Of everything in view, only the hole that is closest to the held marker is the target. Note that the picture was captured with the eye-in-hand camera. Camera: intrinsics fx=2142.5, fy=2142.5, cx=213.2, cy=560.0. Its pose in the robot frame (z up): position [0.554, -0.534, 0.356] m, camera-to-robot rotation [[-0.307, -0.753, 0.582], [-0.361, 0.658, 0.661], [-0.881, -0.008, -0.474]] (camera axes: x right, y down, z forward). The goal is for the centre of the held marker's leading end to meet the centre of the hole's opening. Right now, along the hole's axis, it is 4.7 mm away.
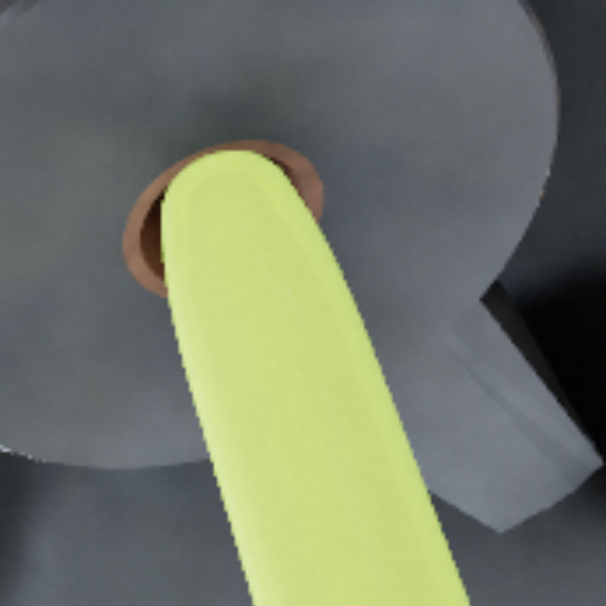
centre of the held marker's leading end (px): [221, 192]
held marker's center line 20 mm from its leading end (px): [293, 404]
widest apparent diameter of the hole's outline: 177 px
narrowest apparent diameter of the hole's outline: 123 px
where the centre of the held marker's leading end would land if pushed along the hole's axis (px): [200, 148]
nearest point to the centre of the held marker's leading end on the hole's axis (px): [244, 266]

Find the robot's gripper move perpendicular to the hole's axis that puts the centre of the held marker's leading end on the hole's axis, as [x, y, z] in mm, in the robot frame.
[0.0, 6.5, -4.6]

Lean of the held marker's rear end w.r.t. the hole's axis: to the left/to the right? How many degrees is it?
5 degrees left

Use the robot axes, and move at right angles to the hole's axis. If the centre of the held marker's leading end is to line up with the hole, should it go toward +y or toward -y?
+y

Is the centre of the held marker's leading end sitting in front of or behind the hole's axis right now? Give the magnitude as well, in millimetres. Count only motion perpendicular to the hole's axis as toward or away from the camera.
8.0 mm in front

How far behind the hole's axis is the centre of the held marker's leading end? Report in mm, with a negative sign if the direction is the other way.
-8.0

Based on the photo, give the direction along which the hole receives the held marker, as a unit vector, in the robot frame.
[1.00, 0.00, 0.00]

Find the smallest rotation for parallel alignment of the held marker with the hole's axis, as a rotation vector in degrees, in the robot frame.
[0, -4, 3]
